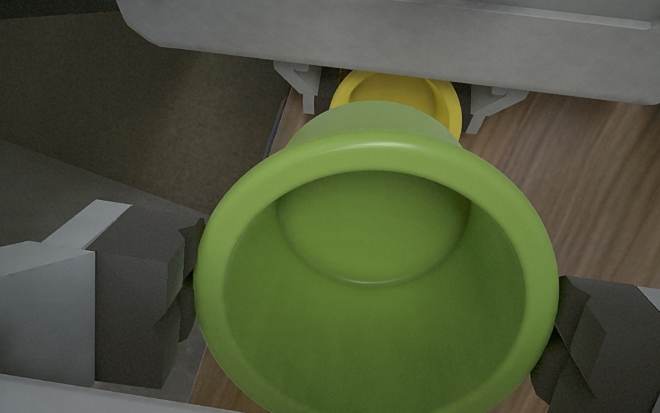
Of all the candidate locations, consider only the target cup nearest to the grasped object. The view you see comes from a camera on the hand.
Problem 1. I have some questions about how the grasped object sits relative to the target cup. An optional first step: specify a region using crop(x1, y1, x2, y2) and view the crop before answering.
crop(190, 0, 600, 410)
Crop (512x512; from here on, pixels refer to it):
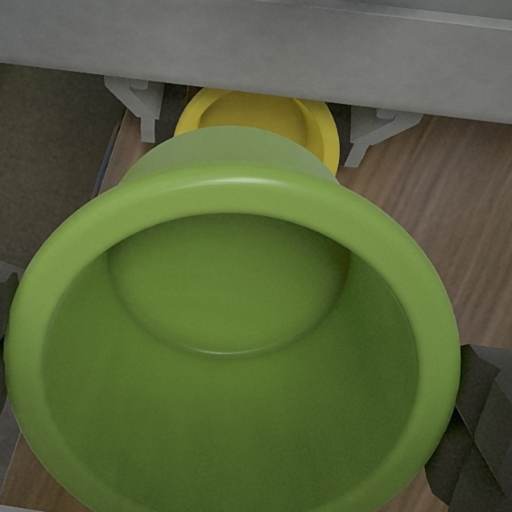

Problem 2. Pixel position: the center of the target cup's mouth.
(255, 156)

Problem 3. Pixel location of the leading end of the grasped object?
(227, 248)

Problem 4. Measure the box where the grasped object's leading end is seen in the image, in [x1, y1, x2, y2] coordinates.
[102, 124, 356, 356]

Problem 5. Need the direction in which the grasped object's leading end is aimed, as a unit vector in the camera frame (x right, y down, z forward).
[0.07, -0.43, 0.90]

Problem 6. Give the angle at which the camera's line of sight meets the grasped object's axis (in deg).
24

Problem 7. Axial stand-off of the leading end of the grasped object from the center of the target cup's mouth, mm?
Unclear from nearly end-on: probably 124 to 149 mm. A side view would help.

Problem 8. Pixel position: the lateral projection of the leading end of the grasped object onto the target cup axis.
(284, 325)

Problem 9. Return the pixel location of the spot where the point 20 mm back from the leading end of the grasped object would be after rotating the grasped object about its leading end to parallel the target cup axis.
(227, 299)

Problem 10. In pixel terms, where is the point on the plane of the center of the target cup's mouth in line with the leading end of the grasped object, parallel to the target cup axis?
(227, 116)

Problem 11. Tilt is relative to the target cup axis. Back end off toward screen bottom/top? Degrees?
Toward screen bottom, 5°

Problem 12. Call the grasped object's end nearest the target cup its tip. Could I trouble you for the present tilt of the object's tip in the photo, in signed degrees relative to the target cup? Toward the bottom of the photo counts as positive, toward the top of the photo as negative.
-5°

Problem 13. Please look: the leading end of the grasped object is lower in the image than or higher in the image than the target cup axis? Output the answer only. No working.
higher

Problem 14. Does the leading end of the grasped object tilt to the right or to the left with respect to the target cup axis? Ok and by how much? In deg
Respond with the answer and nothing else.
0°

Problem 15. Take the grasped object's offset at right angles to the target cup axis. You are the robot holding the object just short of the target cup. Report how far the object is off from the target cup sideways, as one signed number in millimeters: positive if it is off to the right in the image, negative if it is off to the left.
-9.5 mm

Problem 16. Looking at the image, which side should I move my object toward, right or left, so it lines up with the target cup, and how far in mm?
Right, 9.5 mm

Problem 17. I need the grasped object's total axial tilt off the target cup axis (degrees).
5
